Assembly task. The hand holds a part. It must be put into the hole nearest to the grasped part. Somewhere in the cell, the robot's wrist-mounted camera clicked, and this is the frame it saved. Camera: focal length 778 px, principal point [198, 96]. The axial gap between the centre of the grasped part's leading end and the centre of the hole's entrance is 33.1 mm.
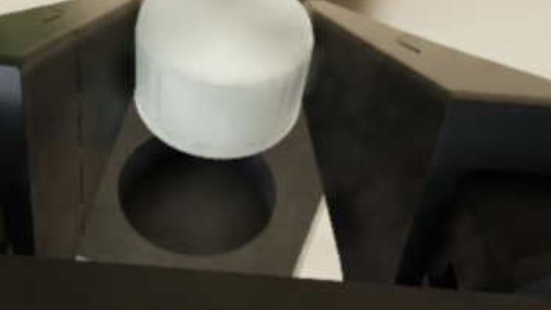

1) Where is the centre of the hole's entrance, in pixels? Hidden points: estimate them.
[197, 187]
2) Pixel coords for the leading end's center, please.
[217, 95]
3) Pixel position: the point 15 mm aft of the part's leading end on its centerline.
[223, 39]
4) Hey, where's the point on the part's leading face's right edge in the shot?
[299, 103]
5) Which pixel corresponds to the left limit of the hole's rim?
[118, 179]
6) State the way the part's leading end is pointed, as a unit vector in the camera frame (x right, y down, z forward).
[-0.06, 0.68, 0.74]
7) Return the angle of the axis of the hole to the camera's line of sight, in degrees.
37.0°
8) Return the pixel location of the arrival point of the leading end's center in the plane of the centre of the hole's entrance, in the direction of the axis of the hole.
[207, 195]
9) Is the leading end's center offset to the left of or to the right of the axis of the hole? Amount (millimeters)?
right, 2 mm
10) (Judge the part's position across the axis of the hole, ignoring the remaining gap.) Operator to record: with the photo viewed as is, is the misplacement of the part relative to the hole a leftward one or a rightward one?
Rightward
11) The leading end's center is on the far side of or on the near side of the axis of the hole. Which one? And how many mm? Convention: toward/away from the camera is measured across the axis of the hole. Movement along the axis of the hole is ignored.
near side, 2 mm
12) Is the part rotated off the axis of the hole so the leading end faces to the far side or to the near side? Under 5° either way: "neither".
neither
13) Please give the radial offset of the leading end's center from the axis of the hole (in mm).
3 mm
